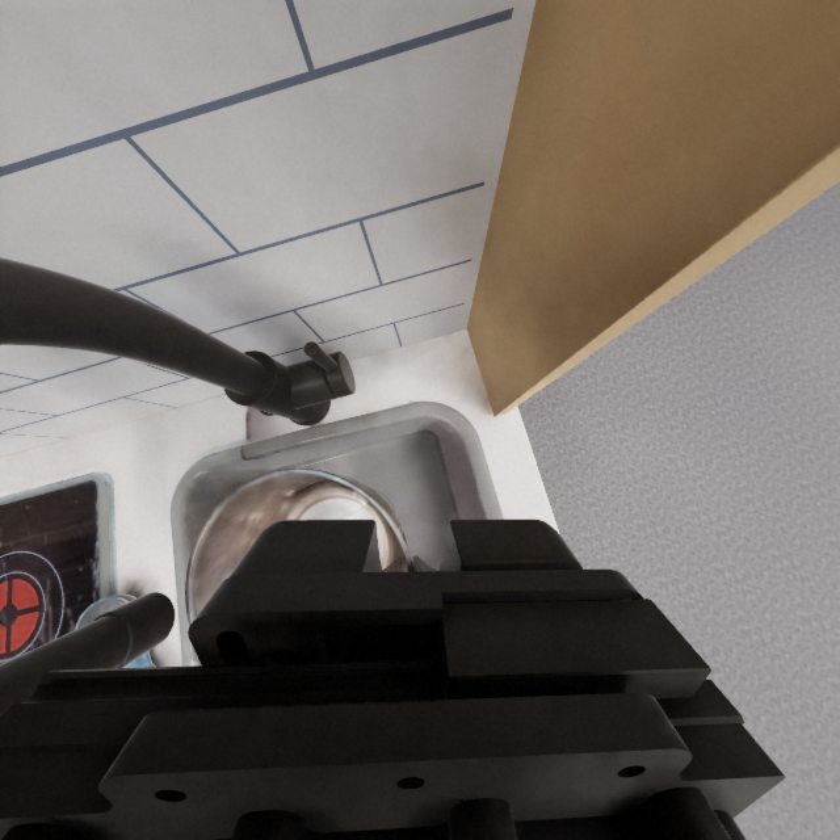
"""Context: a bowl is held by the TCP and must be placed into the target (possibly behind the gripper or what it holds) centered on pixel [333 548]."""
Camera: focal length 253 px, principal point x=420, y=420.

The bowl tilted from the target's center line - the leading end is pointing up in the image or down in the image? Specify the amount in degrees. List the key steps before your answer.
Leading end at x=337, y=546
10 mm back along its center line: x=330, y=552
If it were straight, that would be at x=331, y=551
The difference has a component of 1.4 px down in the image
At about 1.64 px/mm, that's 1.4 / 1.64 = 0.9 mm
Its rear end leans asin(0.9 / 10) = 5° that way, so its leading end points up in the image
=> 5° up

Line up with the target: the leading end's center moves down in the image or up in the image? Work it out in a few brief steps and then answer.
Leading end at x=337, y=546, target at x=333, y=548
Gap along the axis ≈ 8.2 mm
Pushed straight in, it lands at x=341, y=542
Its miss has a component of 6.3 px up in the image
Scale that way ≈ 1.48 px/mm
Offset = 6.3 / 1.48 = 4.3 mm
=> Down

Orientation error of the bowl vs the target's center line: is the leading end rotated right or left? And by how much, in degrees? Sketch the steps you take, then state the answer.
Leading end at x=337, y=546
10 mm back along its center line: x=330, y=552
If it were straight, that would be at x=331, y=551
The difference has a component of 0.3 px left
At about 1.49 px/mm, that's 0.3 / 1.49 = 0.2 mm
Its rear end leans asin(0.2 / 10) = 1° that way, so its leading end points right
=> 1° right
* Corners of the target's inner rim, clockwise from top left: x=177, y=474, x=454, y=401, x=522, y=638, x=197, y=714
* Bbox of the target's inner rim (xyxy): [177, 401, 522, 714]
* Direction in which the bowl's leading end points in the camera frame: [0.09, 0.08, 0.99]
